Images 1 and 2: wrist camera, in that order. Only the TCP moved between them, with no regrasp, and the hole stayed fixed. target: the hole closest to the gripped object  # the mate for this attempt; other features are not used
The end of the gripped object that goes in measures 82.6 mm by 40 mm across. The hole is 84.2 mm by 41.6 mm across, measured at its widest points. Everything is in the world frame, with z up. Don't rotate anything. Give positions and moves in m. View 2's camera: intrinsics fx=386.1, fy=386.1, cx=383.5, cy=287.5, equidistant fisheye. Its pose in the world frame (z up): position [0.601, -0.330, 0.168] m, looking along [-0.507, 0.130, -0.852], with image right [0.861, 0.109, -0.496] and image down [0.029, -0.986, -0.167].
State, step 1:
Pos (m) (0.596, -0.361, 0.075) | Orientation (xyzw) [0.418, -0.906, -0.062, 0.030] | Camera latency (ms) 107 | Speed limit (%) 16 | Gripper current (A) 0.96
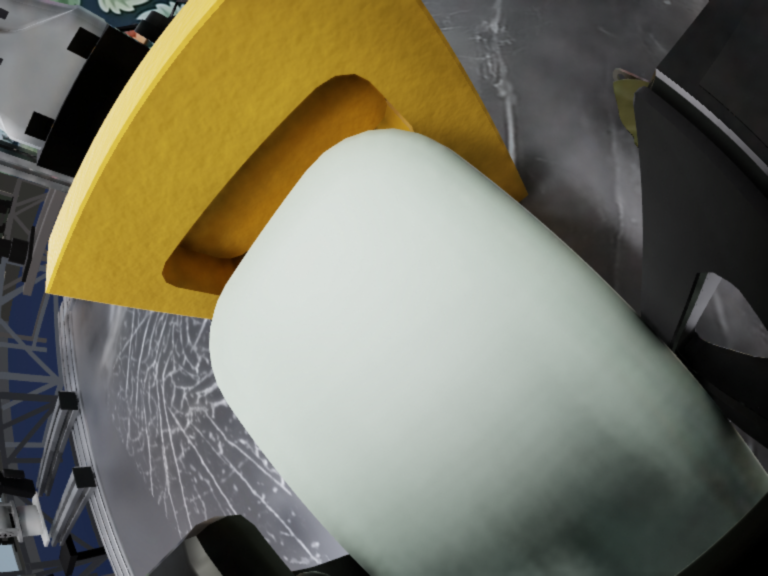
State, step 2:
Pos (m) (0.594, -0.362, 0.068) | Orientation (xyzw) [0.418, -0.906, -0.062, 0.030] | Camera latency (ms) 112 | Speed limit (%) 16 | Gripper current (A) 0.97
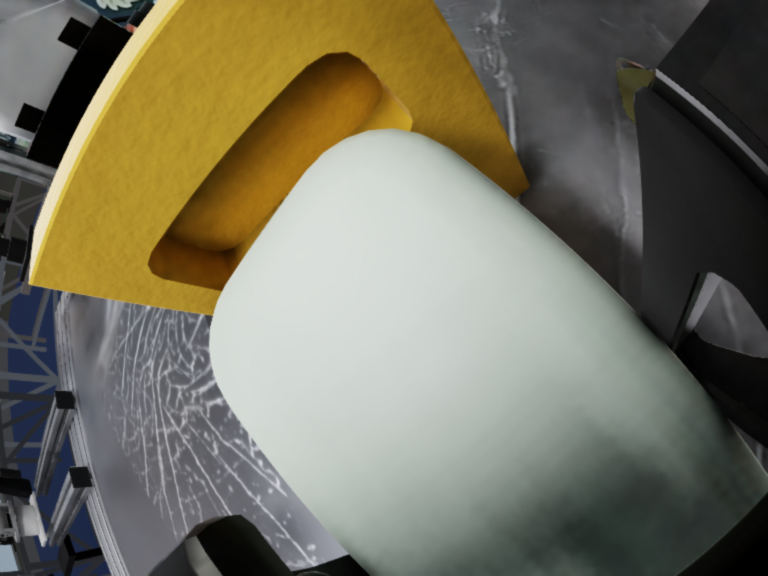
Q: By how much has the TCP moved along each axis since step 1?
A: (-0.002, -0.001, -0.007)

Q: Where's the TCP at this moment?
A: (0.594, -0.362, 0.068)

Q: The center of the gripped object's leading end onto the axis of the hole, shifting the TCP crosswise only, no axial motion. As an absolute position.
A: (0.596, -0.360, 0.076)
